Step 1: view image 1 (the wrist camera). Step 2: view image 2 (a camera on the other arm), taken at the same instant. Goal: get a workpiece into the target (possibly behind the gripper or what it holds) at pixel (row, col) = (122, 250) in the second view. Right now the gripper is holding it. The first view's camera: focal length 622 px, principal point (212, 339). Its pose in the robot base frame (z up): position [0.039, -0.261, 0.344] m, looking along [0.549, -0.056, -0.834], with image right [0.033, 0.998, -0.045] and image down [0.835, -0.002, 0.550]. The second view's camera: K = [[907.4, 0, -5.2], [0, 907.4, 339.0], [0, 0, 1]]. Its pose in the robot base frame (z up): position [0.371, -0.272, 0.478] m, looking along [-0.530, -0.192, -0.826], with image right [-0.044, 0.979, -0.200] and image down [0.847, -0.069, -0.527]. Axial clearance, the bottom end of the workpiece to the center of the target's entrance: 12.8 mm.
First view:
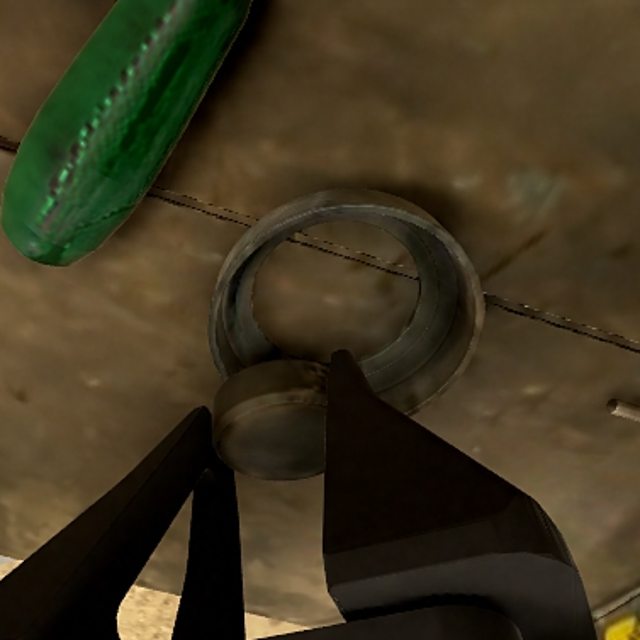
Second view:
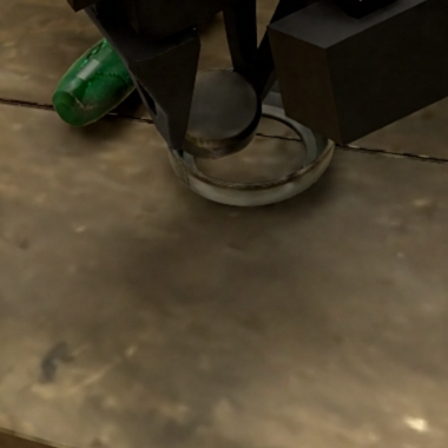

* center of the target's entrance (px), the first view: (343, 334)
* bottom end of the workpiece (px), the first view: (282, 404)
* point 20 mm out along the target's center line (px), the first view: (356, 387)
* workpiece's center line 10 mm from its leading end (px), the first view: (286, 441)
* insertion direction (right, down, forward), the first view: [0.05, -0.55, 0.83]
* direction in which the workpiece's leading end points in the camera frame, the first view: [-0.02, -0.72, 0.69]
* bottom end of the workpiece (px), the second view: (213, 121)
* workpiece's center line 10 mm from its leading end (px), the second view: (215, 106)
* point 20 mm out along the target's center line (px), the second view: (252, 81)
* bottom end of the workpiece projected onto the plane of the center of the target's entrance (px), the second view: (213, 147)
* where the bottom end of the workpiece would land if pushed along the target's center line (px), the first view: (279, 370)

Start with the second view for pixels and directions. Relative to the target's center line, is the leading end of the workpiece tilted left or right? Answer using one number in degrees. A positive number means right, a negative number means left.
-4.3

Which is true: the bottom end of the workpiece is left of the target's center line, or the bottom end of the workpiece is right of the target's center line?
left

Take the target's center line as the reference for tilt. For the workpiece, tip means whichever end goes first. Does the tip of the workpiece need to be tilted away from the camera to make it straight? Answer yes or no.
no

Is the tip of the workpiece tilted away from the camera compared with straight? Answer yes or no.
yes

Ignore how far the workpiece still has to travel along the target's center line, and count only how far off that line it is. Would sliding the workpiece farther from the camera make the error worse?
No

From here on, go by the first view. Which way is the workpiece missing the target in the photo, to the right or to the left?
It's missing it to the left.

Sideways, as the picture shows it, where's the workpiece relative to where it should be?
Too far left
